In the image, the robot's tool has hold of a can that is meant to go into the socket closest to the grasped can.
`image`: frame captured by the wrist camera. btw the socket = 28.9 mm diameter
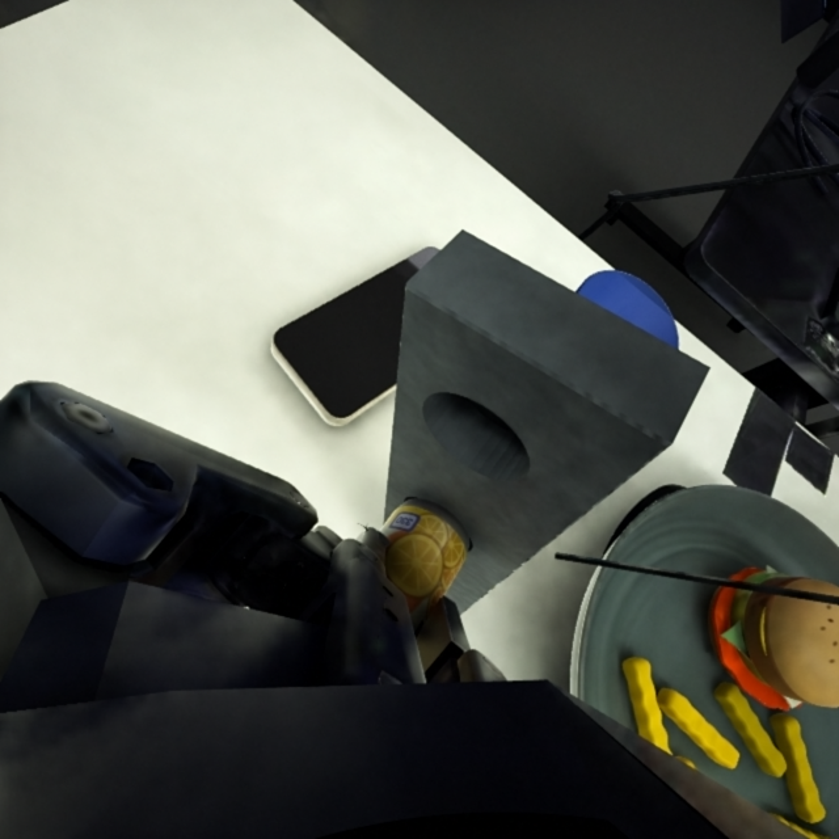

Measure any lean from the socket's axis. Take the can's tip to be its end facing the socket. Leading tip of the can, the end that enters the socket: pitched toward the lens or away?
Away
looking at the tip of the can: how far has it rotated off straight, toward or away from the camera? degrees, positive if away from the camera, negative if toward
+14°
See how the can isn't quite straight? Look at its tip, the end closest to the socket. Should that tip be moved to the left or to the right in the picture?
Right
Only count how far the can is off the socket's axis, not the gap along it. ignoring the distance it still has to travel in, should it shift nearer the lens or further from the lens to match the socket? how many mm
further from the lens, 6.5 mm
